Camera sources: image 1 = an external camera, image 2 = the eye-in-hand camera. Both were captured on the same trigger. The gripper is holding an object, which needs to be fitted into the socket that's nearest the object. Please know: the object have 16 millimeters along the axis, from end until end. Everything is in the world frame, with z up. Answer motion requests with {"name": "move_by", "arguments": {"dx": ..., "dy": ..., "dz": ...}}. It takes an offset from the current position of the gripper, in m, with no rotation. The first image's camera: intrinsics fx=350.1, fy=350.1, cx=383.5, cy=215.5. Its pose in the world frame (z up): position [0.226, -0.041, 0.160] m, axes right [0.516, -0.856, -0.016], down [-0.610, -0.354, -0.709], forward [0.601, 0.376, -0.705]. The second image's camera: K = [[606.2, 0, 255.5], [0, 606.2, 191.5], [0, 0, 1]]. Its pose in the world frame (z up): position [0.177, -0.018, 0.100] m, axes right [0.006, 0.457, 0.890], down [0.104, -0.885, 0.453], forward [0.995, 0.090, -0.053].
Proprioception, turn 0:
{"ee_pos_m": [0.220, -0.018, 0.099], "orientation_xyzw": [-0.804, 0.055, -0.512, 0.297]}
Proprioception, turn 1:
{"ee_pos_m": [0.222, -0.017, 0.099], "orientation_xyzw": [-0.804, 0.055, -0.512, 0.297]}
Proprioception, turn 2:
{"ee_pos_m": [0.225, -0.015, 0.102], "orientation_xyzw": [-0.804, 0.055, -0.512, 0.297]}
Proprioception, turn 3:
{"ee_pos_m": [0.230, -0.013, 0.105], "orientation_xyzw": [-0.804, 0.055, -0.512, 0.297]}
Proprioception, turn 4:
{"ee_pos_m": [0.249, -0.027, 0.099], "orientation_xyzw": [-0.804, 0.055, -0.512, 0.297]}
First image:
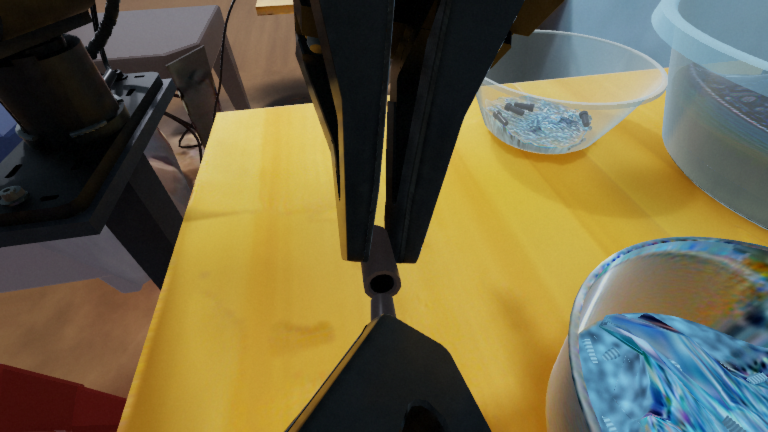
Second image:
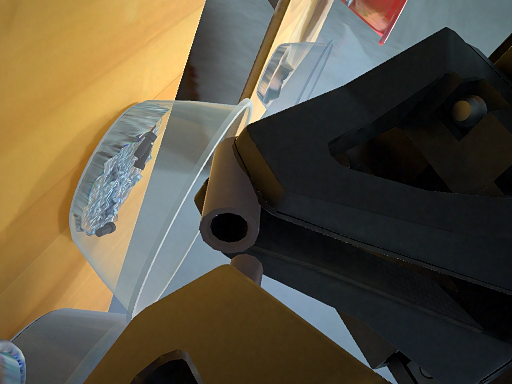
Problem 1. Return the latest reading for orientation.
[-0.804, 0.055, -0.512, 0.297]

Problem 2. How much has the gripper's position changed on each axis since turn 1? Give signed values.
[0.027, -0.010, 0.000]
